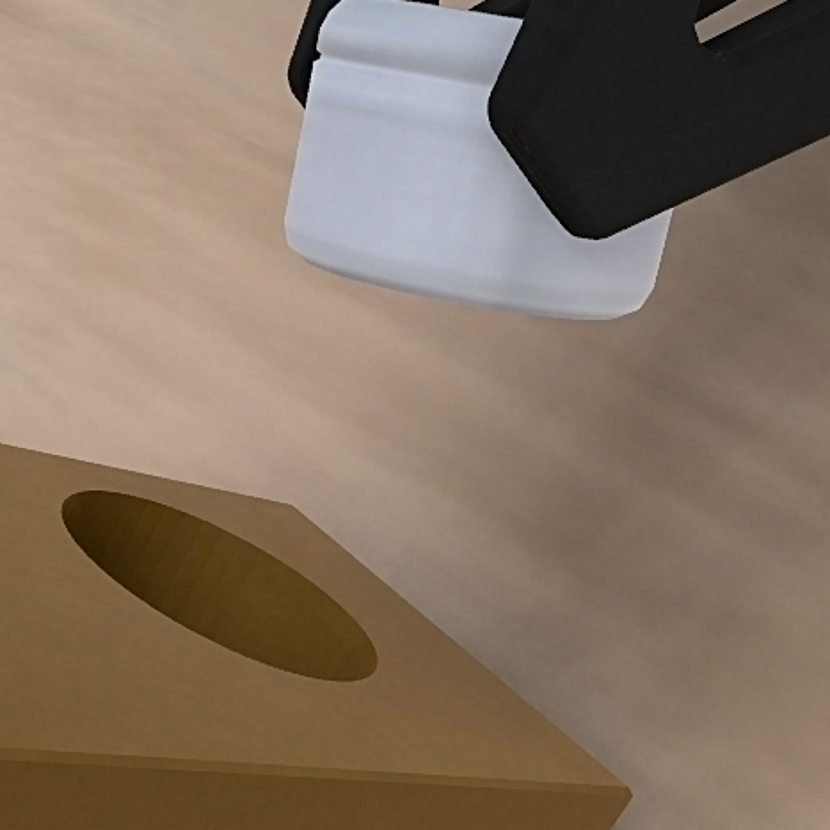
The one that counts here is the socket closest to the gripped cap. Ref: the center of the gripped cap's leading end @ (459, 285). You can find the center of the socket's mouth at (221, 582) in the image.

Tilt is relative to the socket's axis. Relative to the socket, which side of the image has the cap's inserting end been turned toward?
Right
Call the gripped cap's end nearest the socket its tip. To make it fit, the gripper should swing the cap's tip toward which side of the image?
Left
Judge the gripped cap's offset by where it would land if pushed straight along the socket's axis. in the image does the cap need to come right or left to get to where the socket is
left
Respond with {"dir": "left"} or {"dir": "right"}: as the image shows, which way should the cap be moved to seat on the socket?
{"dir": "left"}
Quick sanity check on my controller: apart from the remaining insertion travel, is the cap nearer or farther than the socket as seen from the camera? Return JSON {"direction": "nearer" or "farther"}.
{"direction": "nearer"}
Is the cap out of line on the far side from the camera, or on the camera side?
On the camera side, 5.3 mm.
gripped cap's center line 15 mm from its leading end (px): (498, 106)
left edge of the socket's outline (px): (66, 498)
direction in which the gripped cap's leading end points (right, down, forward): [-0.16, 0.91, 0.38]
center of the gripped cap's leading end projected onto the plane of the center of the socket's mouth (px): (271, 627)
